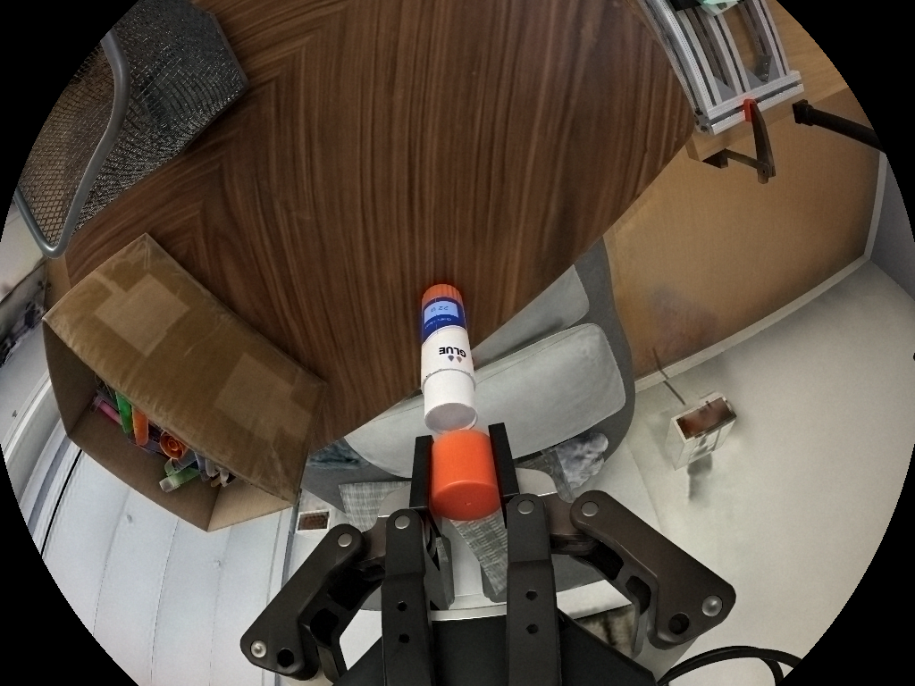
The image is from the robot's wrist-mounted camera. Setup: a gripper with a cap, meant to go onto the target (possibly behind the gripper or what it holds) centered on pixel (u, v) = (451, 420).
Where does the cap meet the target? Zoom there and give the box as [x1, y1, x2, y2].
[370, 370, 580, 580]
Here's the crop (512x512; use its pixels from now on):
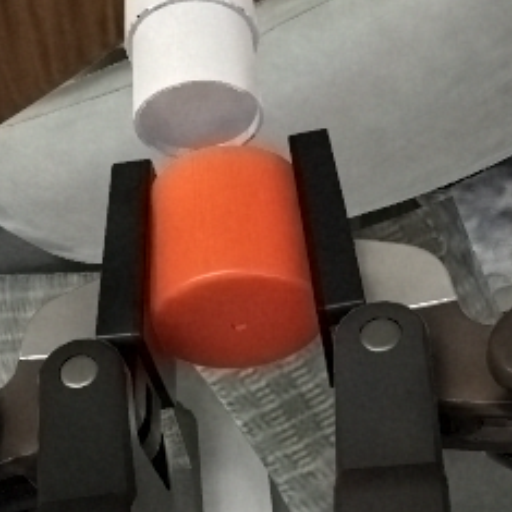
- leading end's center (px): (227, 200)
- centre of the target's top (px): (198, 122)
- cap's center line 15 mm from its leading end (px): (234, 269)
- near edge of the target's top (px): (194, 80)
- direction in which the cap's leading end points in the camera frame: [-0.05, -0.46, 0.89]
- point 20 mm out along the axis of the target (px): (206, 219)
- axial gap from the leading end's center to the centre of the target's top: 15 mm
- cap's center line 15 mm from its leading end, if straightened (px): (236, 279)
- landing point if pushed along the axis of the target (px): (220, 133)
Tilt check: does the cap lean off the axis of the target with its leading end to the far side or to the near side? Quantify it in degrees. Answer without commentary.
11 degrees to the far side
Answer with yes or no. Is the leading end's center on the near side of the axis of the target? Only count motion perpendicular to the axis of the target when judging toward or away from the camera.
no
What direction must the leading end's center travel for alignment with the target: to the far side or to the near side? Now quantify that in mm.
4 mm to the near side
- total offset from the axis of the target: 5 mm
